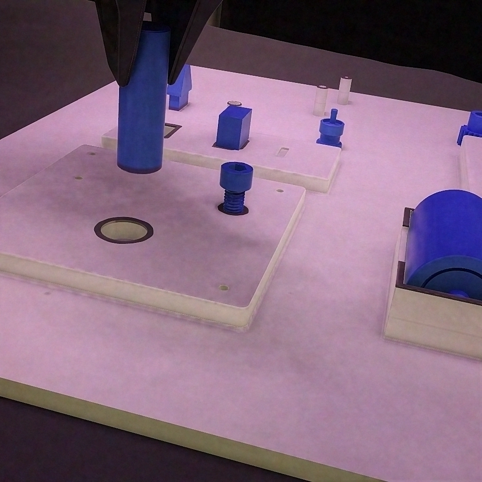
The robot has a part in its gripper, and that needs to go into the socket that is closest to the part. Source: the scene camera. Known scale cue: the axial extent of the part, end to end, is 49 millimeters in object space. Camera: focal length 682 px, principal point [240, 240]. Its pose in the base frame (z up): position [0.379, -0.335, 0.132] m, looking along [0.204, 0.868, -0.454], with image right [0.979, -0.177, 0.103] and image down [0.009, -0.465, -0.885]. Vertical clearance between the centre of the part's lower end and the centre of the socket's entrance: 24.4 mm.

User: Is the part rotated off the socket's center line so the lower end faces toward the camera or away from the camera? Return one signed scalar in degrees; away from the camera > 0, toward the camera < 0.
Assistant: 1
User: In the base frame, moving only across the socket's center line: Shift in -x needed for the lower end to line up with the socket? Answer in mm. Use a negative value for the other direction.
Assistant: 4.9
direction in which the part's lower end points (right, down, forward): [-0.12, 0.87, 0.47]
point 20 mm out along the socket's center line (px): [125, 180]
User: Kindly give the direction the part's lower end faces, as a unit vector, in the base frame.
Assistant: [-0.01, 0.02, -1.00]
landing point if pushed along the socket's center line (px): [137, 226]
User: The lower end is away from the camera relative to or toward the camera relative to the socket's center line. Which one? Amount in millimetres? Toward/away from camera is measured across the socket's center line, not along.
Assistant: away, 3.4 mm
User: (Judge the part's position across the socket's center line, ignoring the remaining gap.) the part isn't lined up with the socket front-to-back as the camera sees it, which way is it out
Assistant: back, away from the camera
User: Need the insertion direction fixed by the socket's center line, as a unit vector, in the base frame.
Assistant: [0.00, 0.00, -1.00]
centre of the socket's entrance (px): [124, 230]
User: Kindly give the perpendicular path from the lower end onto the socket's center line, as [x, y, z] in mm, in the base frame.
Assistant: [-4.9, -3.2, 0.0]
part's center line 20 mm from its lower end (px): [142, 112]
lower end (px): [139, 165]
